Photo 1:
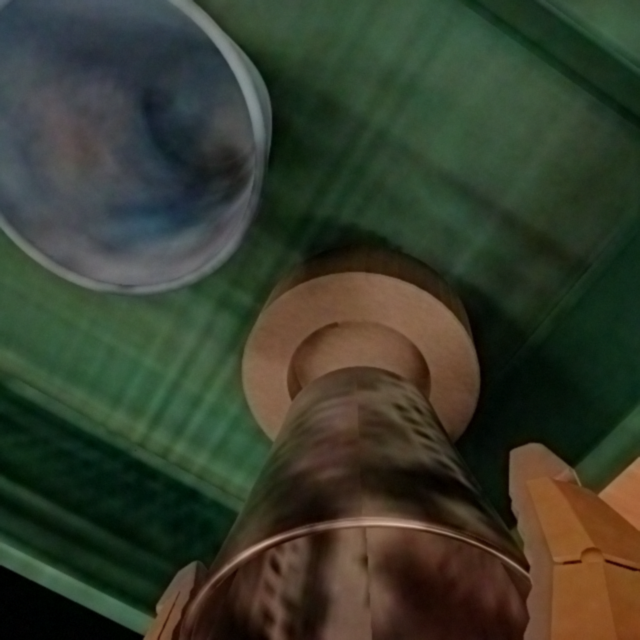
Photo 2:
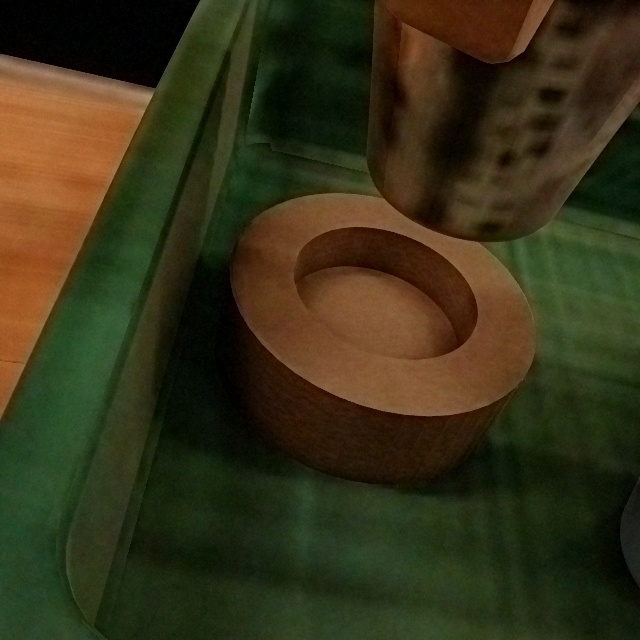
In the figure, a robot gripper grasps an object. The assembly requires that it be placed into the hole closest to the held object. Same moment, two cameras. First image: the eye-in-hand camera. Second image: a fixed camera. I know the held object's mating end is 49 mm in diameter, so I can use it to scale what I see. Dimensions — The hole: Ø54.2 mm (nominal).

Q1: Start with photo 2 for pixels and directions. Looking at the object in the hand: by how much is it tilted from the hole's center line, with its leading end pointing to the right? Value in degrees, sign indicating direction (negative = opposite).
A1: +3
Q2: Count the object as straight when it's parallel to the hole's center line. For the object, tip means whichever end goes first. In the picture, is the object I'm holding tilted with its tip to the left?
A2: No
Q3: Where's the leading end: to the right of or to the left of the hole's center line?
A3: Right
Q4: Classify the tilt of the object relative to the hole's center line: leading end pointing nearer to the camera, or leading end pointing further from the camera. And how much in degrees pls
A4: Further, 4 deg
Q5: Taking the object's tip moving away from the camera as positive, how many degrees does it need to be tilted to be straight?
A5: -4°
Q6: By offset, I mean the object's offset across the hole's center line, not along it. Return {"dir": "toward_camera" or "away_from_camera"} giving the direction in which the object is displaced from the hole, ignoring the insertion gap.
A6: {"dir": "toward_camera"}
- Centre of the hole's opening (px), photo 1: (357, 384)
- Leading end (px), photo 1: (360, 428)
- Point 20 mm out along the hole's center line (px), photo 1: (354, 414)
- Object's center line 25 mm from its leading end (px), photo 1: (362, 483)
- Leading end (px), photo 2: (460, 181)
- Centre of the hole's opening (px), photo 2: (387, 287)
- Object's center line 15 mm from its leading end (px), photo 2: (480, 125)
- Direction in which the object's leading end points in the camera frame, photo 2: [-0.15, 0.67, 0.73]
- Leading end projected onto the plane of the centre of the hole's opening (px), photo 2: (399, 321)
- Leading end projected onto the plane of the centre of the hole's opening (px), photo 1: (368, 355)
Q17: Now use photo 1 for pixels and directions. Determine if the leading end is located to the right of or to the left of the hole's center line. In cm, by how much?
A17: Right, 0.24 cm
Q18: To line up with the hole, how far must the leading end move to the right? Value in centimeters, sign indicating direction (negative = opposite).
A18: -0.24
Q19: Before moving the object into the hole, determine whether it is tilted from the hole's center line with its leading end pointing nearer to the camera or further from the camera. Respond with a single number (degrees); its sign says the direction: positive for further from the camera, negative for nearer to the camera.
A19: +1
